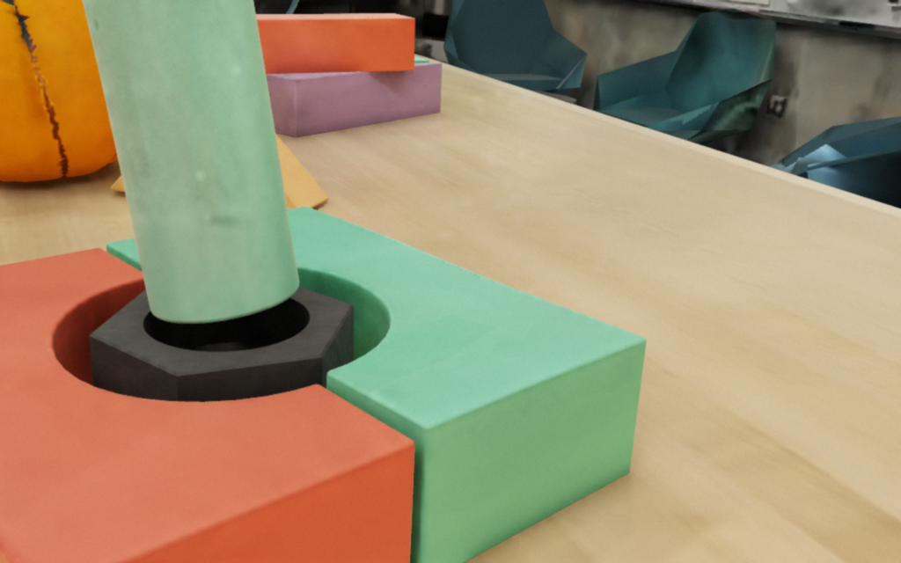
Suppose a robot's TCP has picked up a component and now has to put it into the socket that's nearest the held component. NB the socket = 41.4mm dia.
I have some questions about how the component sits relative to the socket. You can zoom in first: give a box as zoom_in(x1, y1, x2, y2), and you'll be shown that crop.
zoom_in(0, 0, 540, 540)
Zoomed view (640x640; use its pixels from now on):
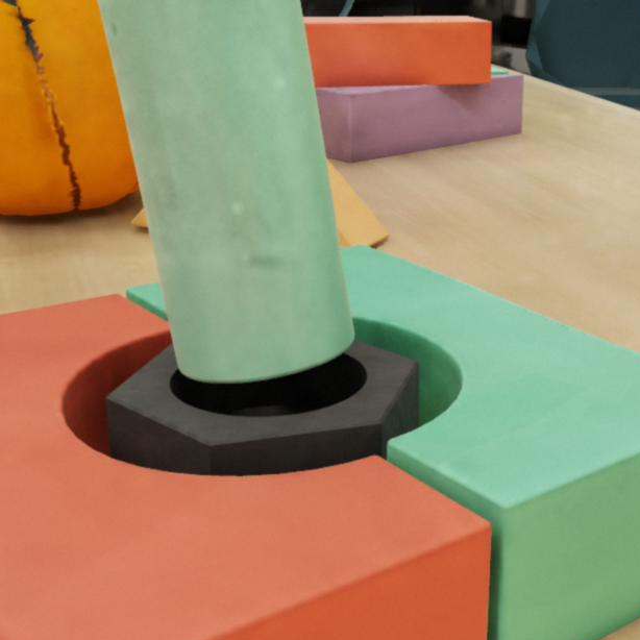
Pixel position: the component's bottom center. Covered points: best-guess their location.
(268, 353)
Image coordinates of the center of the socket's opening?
(270, 376)
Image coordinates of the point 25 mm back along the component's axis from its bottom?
(246, 240)
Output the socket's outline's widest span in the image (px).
197
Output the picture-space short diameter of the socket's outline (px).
73
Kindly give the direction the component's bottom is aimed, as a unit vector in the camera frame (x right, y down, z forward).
[0.11, 0.94, 0.31]
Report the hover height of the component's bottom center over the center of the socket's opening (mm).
5.6
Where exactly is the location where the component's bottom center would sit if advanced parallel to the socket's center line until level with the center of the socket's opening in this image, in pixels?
(269, 378)
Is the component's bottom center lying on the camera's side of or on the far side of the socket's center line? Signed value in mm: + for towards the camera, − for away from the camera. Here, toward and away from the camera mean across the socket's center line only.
+0.6
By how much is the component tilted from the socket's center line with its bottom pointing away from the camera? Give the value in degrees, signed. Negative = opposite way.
-4
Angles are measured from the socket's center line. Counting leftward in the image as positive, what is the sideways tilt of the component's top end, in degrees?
8°
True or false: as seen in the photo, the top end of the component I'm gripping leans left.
True
